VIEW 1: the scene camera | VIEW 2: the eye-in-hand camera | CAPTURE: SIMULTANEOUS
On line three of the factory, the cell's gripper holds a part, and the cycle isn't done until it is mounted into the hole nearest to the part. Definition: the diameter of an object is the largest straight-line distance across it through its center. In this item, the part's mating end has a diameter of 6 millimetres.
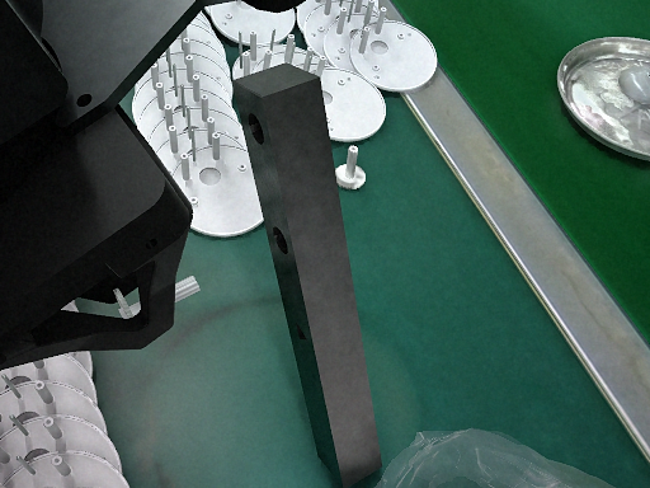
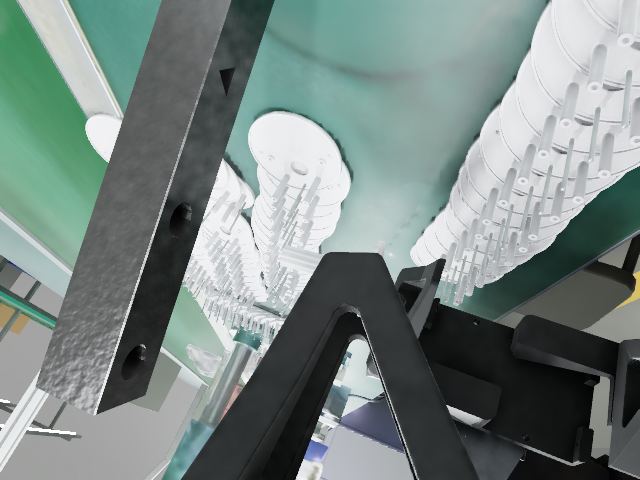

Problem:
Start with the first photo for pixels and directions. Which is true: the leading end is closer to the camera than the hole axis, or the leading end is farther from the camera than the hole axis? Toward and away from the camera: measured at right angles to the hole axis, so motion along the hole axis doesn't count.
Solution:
closer
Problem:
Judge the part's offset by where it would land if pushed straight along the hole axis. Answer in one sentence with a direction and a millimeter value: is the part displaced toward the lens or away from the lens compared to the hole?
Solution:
It is displaced 2.6 mm toward the lens.
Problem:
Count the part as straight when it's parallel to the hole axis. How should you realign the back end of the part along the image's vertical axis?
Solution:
Tilt it up
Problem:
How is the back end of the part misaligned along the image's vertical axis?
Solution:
Tilted down
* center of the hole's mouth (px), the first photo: (280, 240)
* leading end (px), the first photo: (196, 283)
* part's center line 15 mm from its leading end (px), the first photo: (156, 302)
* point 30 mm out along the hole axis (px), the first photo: (207, 272)
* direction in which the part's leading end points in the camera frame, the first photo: [0.84, -0.43, 0.33]
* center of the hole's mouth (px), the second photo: (180, 220)
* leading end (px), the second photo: (283, 255)
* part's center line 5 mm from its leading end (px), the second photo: (300, 259)
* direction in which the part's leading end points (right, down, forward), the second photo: [-0.94, -0.24, 0.25]
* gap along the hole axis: 35.7 mm
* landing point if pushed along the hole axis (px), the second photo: (175, 218)
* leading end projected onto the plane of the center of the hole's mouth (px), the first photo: (284, 244)
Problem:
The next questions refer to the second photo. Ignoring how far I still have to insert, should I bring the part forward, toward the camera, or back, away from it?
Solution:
I should bring it back.
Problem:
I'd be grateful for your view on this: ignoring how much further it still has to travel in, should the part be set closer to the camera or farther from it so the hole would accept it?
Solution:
farther
